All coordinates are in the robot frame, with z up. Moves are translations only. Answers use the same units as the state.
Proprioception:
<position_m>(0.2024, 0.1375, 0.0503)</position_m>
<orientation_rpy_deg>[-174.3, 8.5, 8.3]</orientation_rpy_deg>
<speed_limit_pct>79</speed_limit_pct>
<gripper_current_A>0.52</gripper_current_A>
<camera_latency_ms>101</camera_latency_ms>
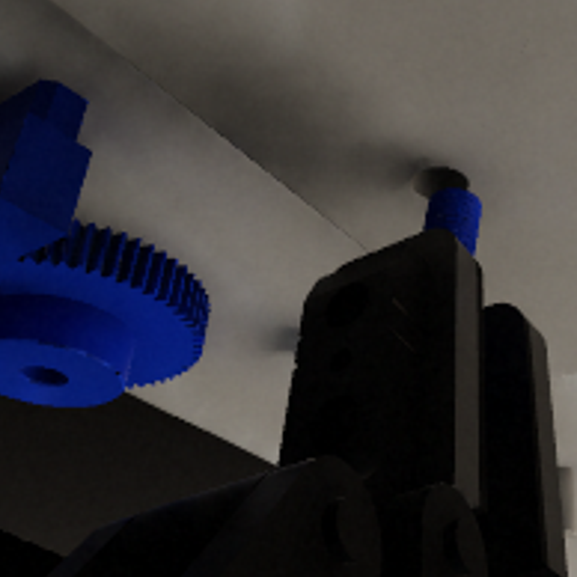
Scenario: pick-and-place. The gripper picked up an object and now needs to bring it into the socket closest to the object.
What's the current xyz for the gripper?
(0.2024, 0.1375, 0.0503)
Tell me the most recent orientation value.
[-174.3, 8.5, 8.3]
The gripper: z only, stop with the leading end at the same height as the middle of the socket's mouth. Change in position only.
(0.0000, 0.0000, -0.0054)
